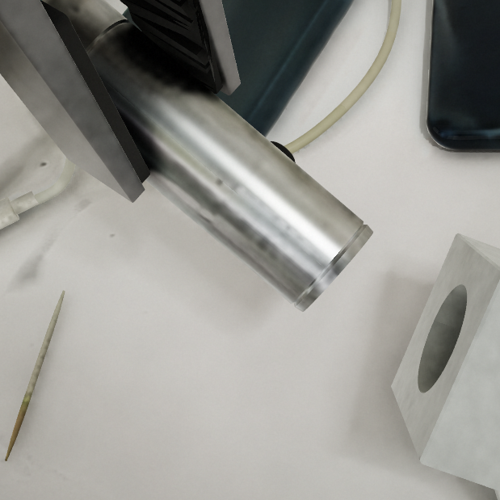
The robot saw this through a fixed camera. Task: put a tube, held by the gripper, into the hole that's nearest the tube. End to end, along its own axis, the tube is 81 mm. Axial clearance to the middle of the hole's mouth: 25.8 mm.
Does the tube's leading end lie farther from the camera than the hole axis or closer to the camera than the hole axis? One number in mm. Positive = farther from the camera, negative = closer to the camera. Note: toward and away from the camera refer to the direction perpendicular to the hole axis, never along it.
+0.6

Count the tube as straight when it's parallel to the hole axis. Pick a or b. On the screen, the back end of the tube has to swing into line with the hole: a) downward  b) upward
a

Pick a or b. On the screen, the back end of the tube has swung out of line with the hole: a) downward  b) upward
b

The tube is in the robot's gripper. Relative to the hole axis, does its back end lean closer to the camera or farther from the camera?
Farther

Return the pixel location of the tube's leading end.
(337, 272)

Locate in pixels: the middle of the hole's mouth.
(441, 338)

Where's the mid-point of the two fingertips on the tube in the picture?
(153, 118)

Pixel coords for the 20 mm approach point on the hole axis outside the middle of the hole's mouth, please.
(354, 307)

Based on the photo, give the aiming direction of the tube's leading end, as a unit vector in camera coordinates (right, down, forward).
[0.75, 0.66, -0.01]

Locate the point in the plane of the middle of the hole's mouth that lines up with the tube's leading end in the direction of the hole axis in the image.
(449, 313)
